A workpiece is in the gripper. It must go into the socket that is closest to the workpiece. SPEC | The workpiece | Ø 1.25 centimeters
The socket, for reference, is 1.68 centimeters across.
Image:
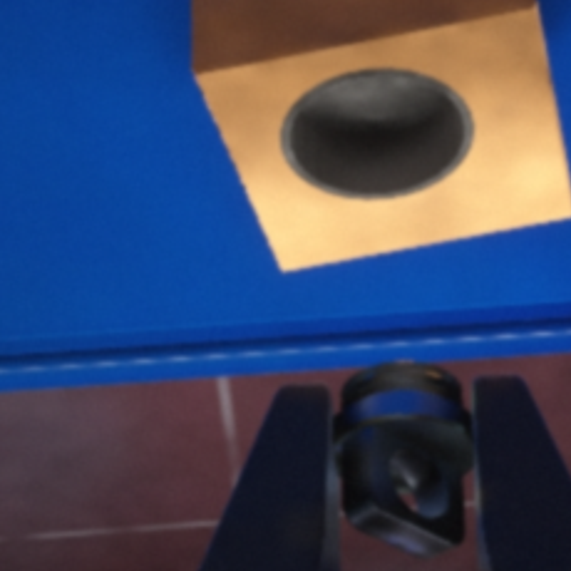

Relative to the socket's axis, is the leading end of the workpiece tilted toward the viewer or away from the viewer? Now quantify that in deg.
0 degrees
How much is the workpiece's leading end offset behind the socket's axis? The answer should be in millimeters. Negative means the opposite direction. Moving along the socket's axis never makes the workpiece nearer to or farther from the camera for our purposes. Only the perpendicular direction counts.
-1.9
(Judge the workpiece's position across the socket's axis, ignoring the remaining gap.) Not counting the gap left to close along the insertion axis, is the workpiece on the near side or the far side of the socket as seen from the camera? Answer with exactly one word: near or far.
near
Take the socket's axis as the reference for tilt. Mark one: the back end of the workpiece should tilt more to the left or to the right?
right
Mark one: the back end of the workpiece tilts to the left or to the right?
left
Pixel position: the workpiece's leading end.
x=401, y=392
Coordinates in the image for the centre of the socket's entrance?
x=377, y=137
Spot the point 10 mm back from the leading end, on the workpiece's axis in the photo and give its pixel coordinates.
x=404, y=498
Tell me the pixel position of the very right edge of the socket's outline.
x=465, y=129
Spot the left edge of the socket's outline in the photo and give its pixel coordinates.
x=289, y=144
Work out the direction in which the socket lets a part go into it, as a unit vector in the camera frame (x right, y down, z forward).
[-0.11, -0.78, 0.61]
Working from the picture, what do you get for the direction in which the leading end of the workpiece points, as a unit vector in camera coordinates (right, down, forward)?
[-0.05, -0.79, 0.61]
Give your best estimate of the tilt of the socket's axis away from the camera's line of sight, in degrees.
48 degrees
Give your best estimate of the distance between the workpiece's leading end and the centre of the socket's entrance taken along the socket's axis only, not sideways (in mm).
30.6 mm
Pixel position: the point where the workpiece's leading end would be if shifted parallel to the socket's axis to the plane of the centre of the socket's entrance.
x=377, y=123
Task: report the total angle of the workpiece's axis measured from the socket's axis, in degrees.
3 degrees
